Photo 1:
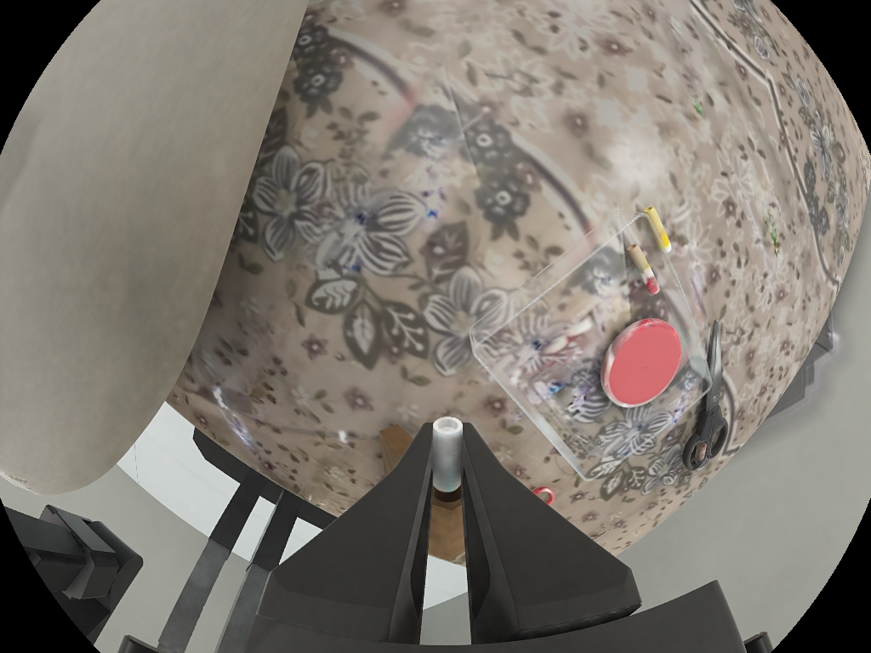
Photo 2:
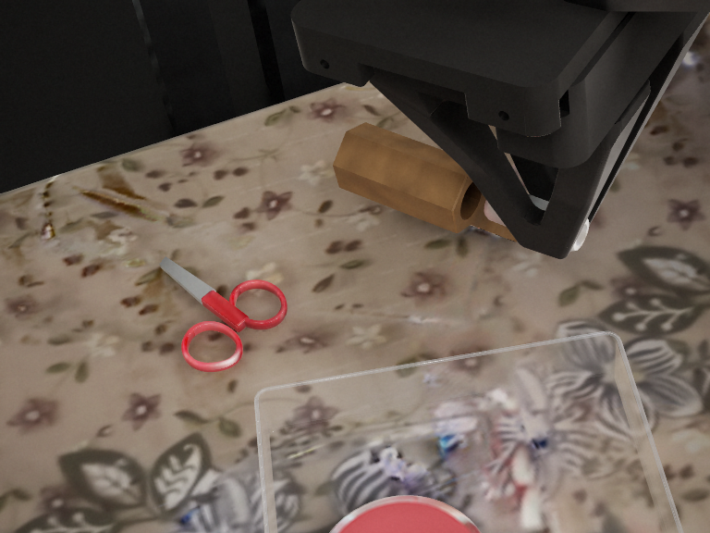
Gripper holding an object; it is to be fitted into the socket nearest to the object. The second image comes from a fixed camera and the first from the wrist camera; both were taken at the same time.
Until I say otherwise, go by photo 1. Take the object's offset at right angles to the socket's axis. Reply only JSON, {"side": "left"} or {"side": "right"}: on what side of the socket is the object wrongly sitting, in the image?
{"side": "left"}
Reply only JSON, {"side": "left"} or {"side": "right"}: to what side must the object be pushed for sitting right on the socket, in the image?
{"side": "right"}
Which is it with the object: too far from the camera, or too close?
Too close to the camera, 2.0 mm.
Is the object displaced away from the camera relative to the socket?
No
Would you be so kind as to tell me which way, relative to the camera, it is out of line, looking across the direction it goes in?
Toward the camera
